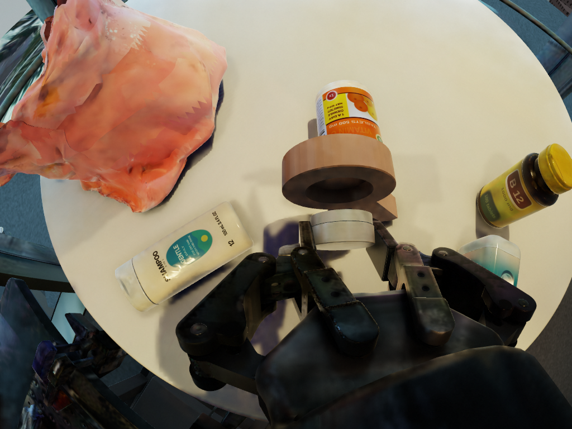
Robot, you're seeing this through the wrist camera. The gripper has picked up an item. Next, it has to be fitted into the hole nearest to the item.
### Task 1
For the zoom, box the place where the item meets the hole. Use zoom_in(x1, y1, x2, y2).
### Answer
zoom_in(270, 150, 420, 300)
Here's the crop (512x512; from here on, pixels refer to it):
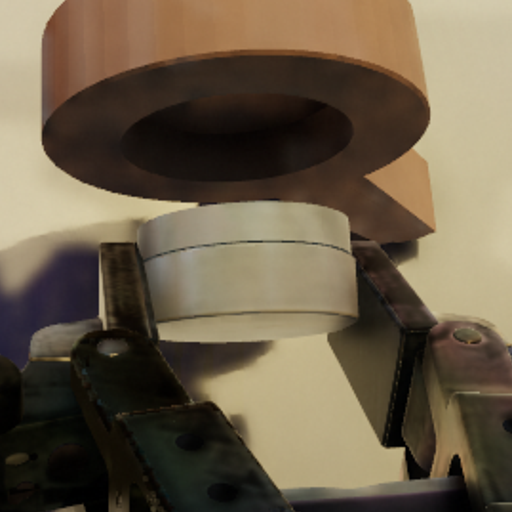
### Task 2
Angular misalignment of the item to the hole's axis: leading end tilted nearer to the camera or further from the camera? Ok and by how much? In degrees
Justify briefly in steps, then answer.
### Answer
Leading end at (242, 229)
10 mm back along its center line: (245, 285)
If it were straight, that would be at (246, 284)
The difference has a component of 0.7 px further from the camera
At about 1.28 px/mm, that's 0.7 / 1.28 = 0.5 mm
Its rear end leans asin(0.5 / 10) = 3° that way, so its leading end points nearer to the camera
So: 3° nearer
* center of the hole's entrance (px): (237, 142)
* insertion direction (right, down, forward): [-0.01, -0.95, 0.30]
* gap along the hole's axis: 16.4 mm
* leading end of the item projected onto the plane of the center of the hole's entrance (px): (236, 142)
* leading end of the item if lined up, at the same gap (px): (243, 229)
